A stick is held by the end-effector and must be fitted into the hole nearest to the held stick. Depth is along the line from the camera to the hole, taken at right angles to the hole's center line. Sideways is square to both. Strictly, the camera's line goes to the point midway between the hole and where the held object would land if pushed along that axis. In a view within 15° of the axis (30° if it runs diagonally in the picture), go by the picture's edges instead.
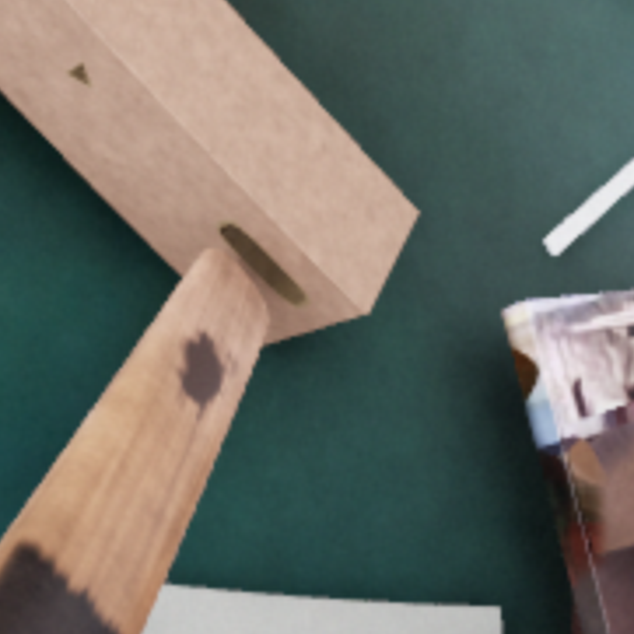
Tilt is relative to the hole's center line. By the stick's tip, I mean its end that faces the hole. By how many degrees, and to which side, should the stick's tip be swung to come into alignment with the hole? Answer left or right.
2 degrees, right

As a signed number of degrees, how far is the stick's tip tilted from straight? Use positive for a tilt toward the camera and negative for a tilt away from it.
-23°

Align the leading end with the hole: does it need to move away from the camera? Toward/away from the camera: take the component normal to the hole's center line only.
No

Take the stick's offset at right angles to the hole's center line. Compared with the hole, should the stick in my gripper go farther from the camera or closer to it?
It should go closer to the camera.

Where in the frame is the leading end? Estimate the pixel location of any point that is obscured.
[243, 275]

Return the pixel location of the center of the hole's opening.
[263, 264]

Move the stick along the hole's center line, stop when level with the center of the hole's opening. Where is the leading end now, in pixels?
[250, 263]
